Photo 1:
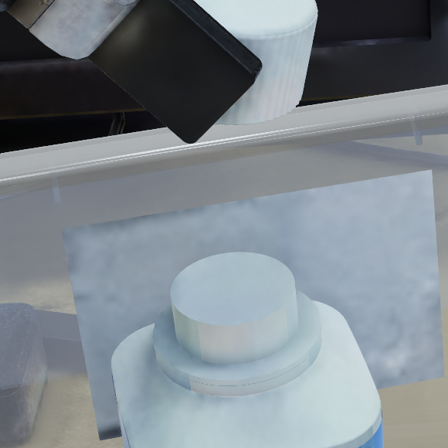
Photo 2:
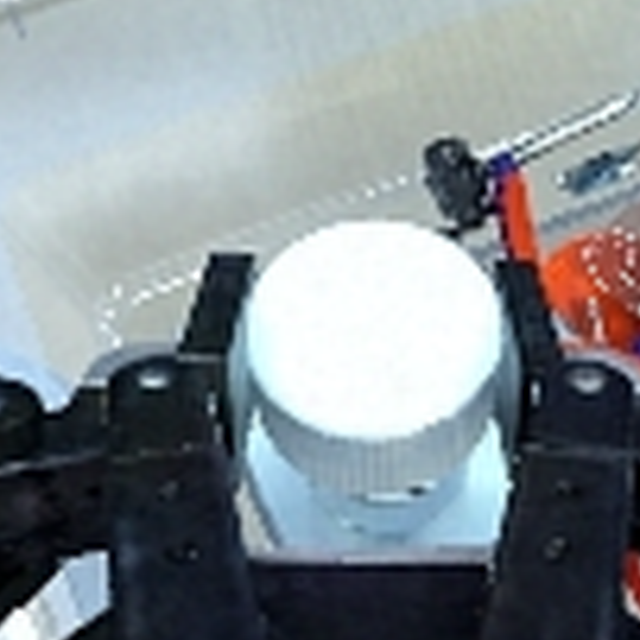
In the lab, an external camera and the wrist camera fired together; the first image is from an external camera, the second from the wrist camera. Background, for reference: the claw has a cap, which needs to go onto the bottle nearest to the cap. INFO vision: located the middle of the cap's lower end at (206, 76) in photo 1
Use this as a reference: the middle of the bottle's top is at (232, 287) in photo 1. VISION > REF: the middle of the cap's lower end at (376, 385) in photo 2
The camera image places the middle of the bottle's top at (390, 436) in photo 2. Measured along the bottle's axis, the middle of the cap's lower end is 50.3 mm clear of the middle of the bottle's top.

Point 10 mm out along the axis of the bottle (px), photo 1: (228, 250)
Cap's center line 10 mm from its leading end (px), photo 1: (213, 33)
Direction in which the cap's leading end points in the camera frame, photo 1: [-0.22, 0.81, 0.55]
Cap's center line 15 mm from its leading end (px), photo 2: (374, 339)
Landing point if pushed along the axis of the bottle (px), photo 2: (364, 447)
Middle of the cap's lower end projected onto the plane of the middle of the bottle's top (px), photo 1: (228, 272)

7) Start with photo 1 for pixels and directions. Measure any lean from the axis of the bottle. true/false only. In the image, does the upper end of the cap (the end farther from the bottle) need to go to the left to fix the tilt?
true

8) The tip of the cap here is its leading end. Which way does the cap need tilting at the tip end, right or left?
Right

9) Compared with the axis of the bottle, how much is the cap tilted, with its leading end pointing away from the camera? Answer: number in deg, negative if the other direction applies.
-0.1

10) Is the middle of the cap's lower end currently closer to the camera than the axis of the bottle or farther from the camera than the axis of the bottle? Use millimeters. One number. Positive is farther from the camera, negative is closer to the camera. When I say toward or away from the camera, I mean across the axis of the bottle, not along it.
6

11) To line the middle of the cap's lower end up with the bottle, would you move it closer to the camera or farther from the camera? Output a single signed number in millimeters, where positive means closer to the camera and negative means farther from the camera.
6

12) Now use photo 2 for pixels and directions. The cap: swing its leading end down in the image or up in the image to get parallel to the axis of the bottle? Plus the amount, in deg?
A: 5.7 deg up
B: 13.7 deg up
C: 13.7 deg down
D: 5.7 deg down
B

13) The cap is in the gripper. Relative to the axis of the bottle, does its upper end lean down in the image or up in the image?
Up
